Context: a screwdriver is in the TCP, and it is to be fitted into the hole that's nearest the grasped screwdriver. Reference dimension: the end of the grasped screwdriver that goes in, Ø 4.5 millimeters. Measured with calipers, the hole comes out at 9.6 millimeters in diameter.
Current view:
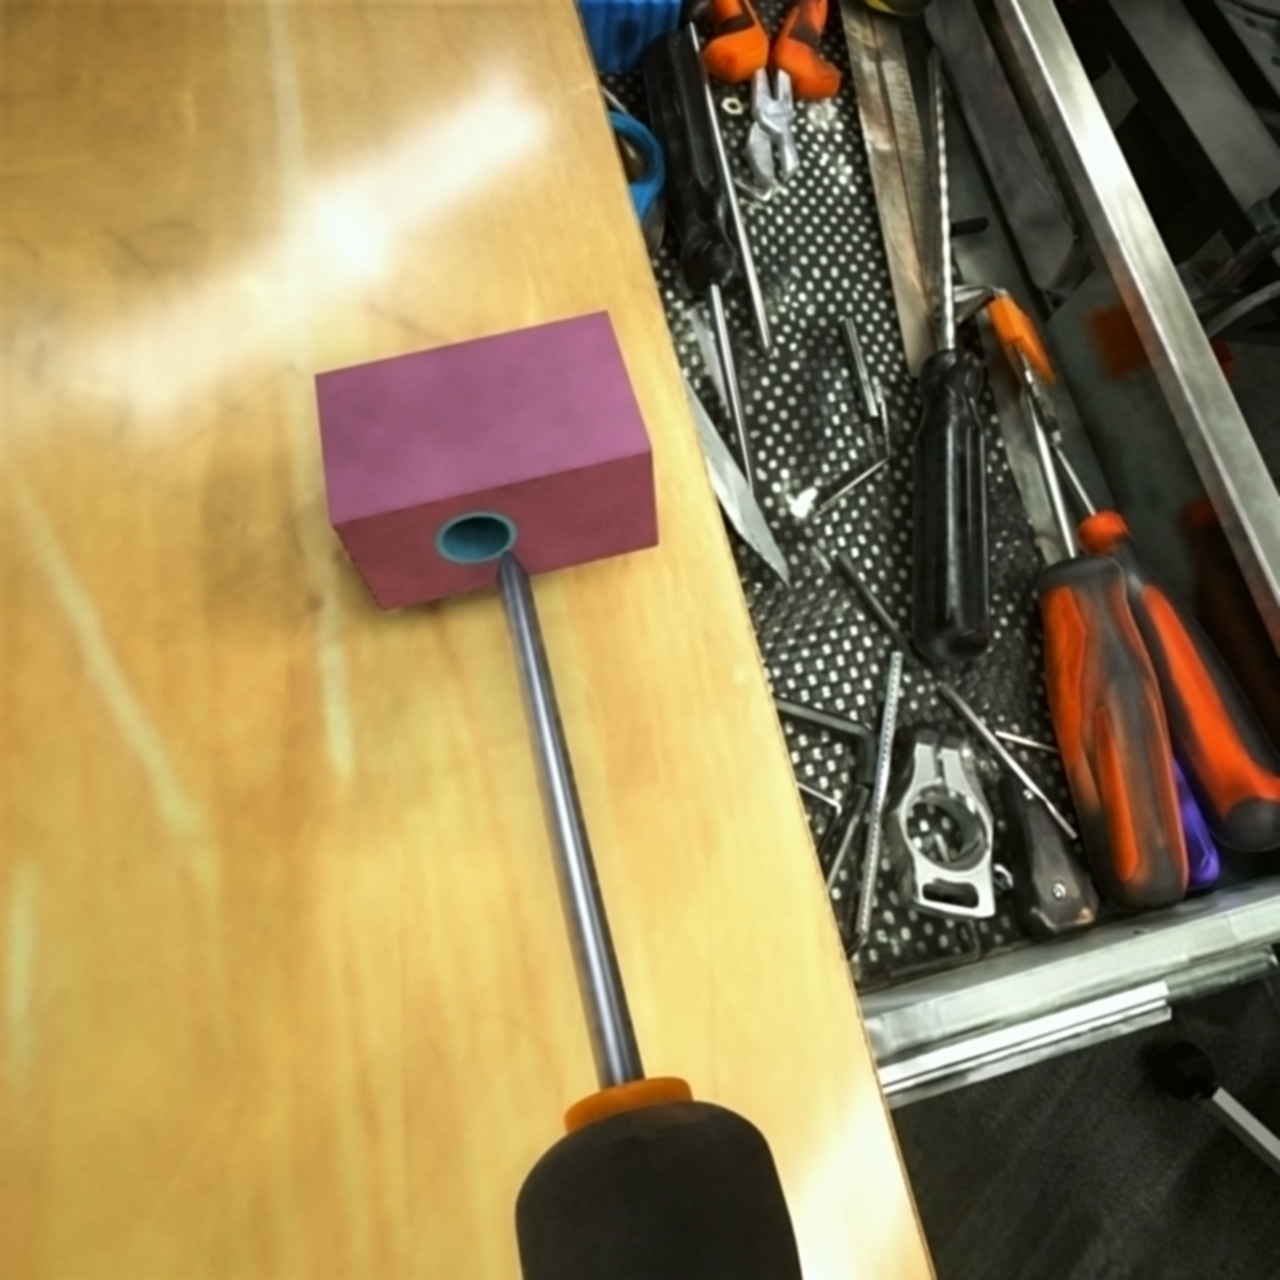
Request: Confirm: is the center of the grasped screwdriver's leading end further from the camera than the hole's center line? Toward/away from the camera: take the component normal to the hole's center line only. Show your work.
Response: Leading end at (507, 554), hole at (476, 538)
Gap along the axis ≈ 6.2 mm
Pushed straight in, it lands at (499, 518)
Its miss has a component of 16.0 px nearer to the camera
Scale that way ≈ 4.4 px/mm
Offset = 16.0 / 4.4 = 3.6 mm
Answer: No

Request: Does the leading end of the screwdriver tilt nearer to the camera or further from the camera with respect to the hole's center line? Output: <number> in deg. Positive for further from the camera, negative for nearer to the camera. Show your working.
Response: If it were straight, the screwdriver would be seen about 54° from end-on
It's seen about 47° from end-on
Its rear end leans 54 - 47 = 7° nearer to the camera, so its leading end points further from the camera
Answer: 7

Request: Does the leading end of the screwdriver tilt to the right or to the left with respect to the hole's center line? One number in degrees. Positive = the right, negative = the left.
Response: 0

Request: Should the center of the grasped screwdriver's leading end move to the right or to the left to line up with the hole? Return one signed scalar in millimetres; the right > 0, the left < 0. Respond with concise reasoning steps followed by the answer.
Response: Leading end at (507, 554), hole at (476, 538)
Gap along the axis ≈ 6.2 mm
Pushed straight in, it lands at (499, 518)
Its miss has a component of 26.6 px to the right
Scale that way ≈ 7.24 px/mm
Offset = 26.6 / 7.24 = 3.7 mm
Answer: -3.7

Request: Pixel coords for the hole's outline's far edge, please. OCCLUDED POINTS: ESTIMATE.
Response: (481, 558)

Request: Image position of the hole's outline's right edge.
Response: (510, 532)

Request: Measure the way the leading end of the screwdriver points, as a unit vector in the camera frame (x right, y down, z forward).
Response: [-0.24, -0.78, 0.58]
